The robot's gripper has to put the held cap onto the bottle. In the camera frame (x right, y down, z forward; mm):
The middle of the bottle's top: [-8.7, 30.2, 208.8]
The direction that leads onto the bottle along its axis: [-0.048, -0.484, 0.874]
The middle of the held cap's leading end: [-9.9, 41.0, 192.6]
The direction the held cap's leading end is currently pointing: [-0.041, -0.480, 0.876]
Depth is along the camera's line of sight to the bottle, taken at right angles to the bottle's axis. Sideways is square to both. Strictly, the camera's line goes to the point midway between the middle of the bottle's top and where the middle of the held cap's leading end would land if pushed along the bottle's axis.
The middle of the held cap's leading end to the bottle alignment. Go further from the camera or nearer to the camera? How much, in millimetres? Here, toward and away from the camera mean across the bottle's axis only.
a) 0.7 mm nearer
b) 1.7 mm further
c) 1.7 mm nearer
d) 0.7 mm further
c
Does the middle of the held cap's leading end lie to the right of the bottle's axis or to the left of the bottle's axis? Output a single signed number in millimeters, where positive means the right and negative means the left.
-2.1
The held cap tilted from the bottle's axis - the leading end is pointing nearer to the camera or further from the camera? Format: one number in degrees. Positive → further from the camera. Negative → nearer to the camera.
0
